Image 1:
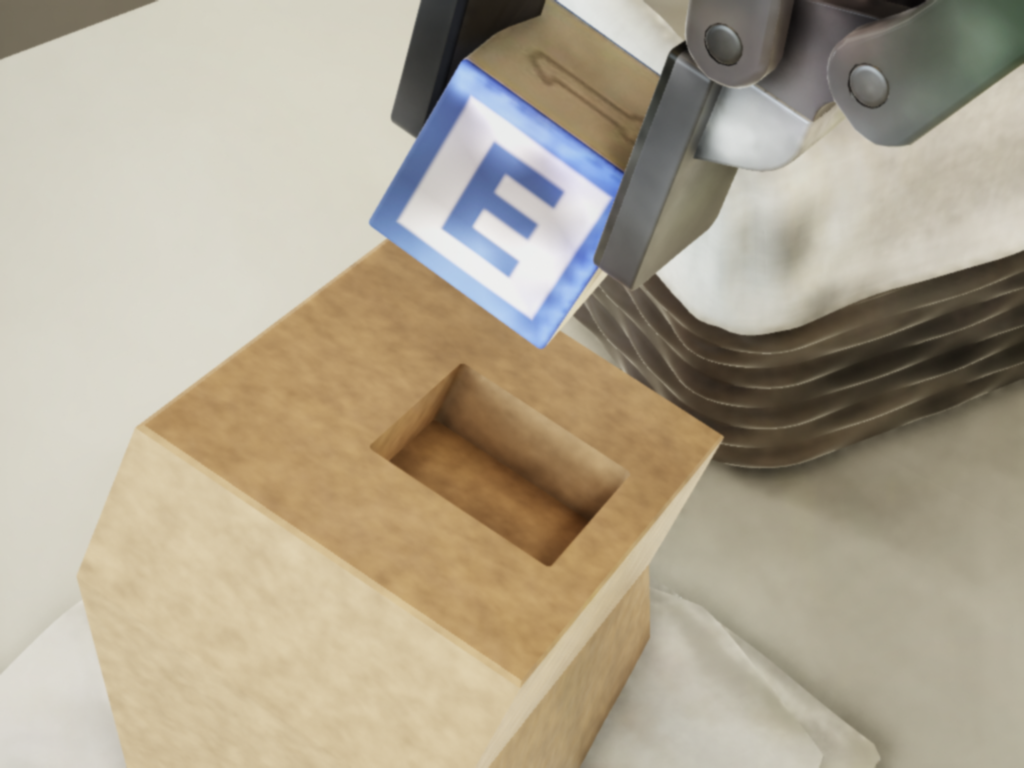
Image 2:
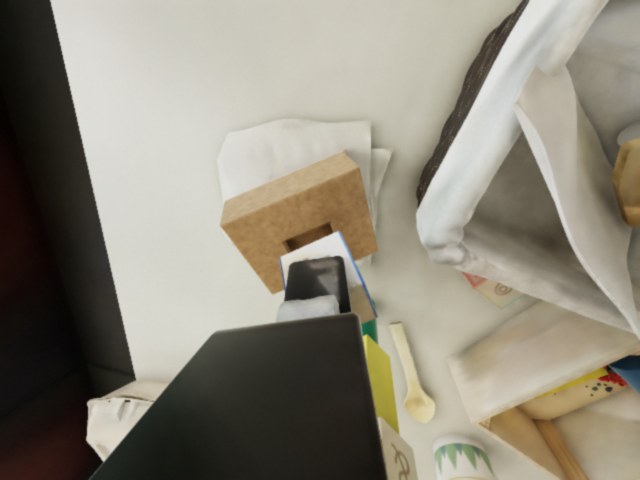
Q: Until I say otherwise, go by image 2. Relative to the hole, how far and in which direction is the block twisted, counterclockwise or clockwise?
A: It's twisted 3° counterclockwise.

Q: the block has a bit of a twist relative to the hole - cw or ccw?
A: ccw

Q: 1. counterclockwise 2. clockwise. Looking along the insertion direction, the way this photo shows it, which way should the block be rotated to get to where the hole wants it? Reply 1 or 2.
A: 2

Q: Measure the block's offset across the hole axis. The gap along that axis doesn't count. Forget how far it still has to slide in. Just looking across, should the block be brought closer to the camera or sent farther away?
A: farther away

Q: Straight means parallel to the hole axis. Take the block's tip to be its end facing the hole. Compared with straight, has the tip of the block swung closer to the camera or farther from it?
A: closer

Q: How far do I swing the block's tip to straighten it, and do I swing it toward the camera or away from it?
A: 6°, away from the camera
